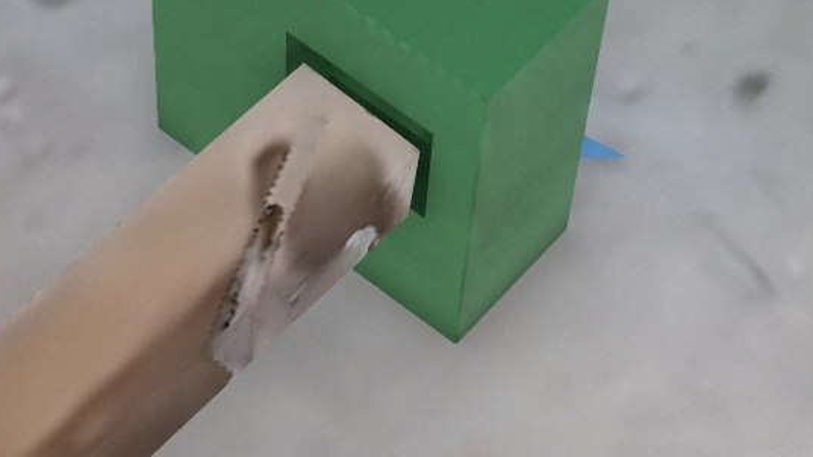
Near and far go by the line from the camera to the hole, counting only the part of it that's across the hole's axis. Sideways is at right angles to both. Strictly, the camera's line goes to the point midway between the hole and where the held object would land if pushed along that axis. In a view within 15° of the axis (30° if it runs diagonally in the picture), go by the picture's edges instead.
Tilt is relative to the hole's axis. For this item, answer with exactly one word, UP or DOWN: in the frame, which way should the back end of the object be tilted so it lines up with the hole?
DOWN

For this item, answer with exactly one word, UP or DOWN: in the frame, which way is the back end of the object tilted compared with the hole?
UP

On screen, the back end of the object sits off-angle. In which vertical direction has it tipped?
Up

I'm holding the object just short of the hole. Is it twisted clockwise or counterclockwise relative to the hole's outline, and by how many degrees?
Clockwise, 2 degrees.

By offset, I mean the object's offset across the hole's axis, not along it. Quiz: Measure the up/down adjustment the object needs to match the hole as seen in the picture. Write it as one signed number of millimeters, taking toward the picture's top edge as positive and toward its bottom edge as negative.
+2 mm
